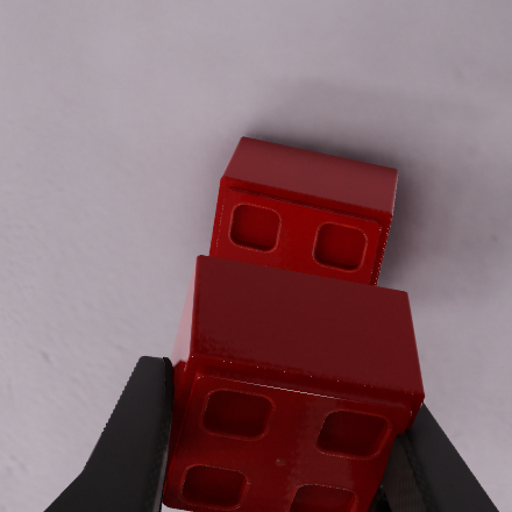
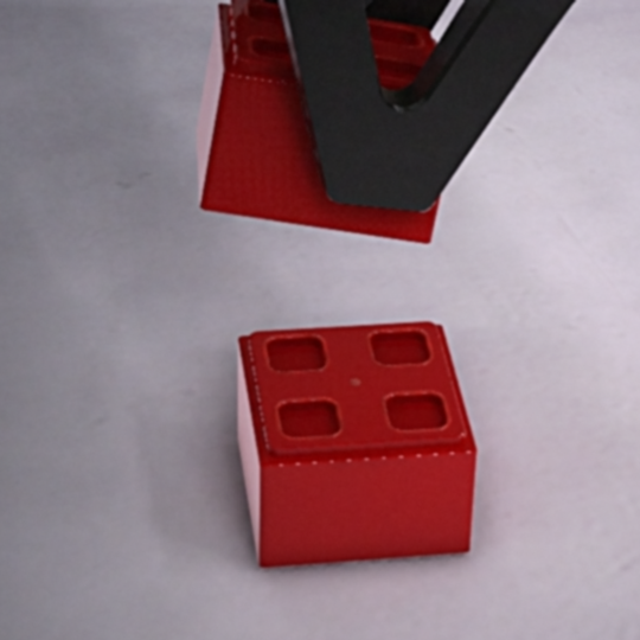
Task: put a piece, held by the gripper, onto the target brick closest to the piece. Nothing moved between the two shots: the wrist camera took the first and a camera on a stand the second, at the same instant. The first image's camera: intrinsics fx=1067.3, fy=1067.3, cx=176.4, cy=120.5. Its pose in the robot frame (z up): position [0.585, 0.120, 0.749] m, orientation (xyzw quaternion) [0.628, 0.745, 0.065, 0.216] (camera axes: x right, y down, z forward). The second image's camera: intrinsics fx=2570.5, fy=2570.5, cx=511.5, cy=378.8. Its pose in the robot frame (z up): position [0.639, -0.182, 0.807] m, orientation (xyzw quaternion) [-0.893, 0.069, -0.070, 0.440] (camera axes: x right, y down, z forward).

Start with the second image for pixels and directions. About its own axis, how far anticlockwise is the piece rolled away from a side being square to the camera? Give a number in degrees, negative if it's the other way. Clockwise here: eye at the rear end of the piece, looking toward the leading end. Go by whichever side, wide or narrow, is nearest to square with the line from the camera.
7
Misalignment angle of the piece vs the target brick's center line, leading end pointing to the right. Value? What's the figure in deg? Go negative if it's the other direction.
-9
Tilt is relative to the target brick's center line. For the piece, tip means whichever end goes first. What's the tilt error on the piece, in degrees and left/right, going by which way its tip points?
9° left
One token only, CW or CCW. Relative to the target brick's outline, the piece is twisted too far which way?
CW
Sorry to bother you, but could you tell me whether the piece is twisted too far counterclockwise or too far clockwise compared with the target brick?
Clockwise
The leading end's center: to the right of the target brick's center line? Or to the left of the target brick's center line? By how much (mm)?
7.1 mm left
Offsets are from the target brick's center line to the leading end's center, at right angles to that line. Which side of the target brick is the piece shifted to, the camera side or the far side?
The far side, 1.0 mm.
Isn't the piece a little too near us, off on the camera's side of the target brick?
No
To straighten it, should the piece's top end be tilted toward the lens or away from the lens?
Toward the lens, 13 degrees.
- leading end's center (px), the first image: (278, 346)
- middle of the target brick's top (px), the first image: (290, 274)
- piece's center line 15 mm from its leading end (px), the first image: (280, 426)
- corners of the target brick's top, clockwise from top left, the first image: (224, 188), (384, 223), (353, 357), (203, 321)
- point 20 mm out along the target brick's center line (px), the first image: (272, 334)
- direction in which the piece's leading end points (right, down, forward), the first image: [0.06, -0.56, 0.82]
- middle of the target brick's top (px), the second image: (355, 381)
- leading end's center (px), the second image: (310, 186)
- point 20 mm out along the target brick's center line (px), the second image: (359, 268)
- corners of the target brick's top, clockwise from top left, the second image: (246, 329), (436, 318), (469, 436), (267, 449)
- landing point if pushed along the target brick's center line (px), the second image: (306, 376)
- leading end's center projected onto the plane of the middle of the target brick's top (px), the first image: (307, 244)
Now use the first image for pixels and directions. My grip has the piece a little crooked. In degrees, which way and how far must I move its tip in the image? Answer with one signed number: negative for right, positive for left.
-12°
